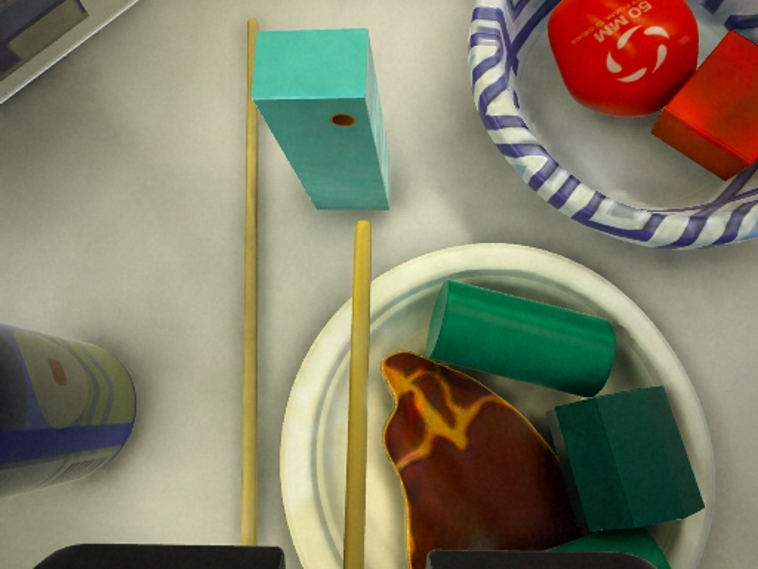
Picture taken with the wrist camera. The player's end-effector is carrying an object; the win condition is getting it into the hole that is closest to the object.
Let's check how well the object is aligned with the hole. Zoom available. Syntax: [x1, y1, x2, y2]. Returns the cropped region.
[200, 0, 500, 300]
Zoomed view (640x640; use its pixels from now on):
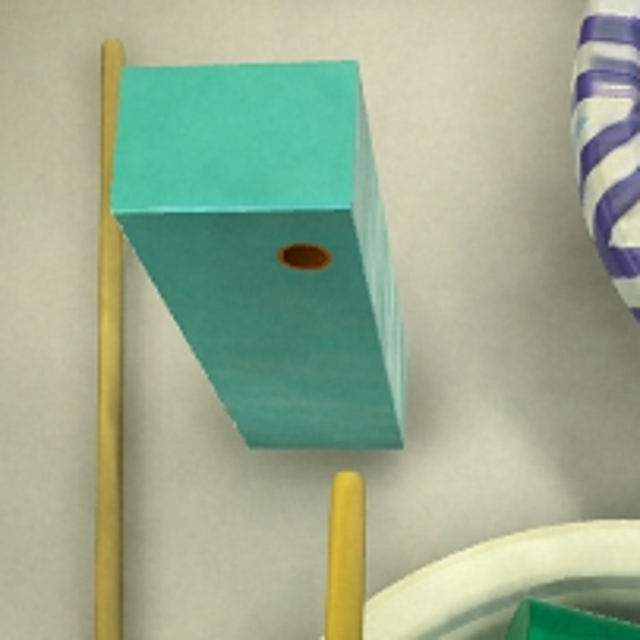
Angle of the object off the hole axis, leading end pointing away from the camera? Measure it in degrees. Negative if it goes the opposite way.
+1
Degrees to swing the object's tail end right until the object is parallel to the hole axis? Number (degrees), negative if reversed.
-1
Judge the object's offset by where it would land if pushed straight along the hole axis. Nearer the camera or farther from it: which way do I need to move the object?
Nearer the camera.
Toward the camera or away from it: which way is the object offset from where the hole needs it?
Away
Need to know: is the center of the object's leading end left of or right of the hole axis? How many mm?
right, 7.1 mm
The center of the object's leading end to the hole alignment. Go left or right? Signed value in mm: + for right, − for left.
-7.1
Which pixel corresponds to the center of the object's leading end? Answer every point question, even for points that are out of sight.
(348, 475)
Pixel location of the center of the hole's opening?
(304, 257)
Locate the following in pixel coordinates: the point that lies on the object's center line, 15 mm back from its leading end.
(345, 589)
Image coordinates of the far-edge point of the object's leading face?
(348, 480)
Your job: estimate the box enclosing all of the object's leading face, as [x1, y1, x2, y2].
[331, 469, 366, 480]
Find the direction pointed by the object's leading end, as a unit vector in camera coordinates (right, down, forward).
[0.02, -0.97, 0.23]
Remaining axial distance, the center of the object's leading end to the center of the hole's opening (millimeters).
28.9 mm
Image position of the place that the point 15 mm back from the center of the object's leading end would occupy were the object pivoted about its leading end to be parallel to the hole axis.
(343, 589)
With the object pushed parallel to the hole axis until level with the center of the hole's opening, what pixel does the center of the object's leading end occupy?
(357, 268)
